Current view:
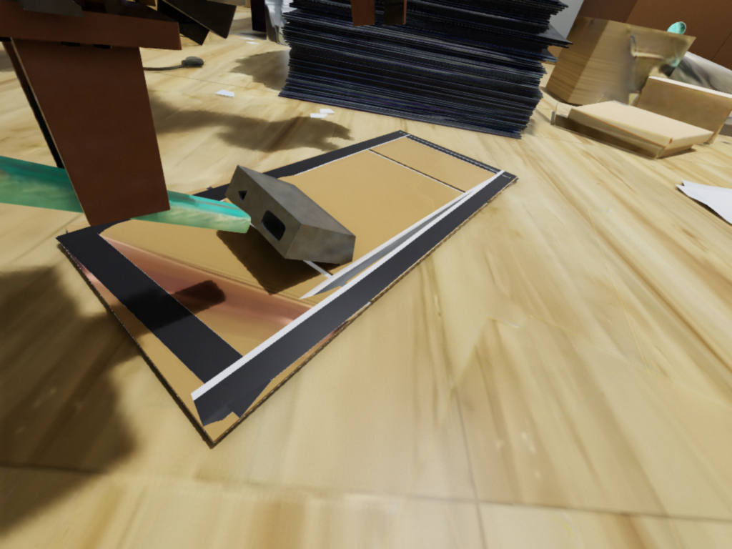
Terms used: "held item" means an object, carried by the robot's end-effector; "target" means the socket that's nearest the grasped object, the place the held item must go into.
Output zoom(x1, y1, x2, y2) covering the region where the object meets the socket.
zoom(150, 160, 330, 340)
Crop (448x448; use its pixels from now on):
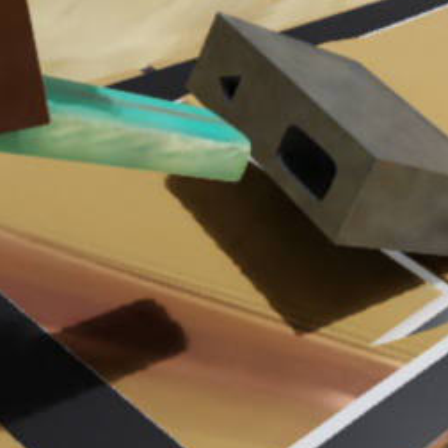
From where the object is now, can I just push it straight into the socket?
No. Roll the object 6° clockwise, as seen from its back end. Then guide it straight in.
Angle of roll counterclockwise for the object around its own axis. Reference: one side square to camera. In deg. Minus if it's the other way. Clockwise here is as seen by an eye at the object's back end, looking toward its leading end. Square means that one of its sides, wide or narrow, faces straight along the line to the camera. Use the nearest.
-18
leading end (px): (224, 145)
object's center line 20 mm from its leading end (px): (141, 131)
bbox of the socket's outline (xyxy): [275, 125, 336, 201]
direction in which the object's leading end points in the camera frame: [0.54, 0.00, 0.84]
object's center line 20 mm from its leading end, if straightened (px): (140, 127)
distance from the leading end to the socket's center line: 0.0004 m
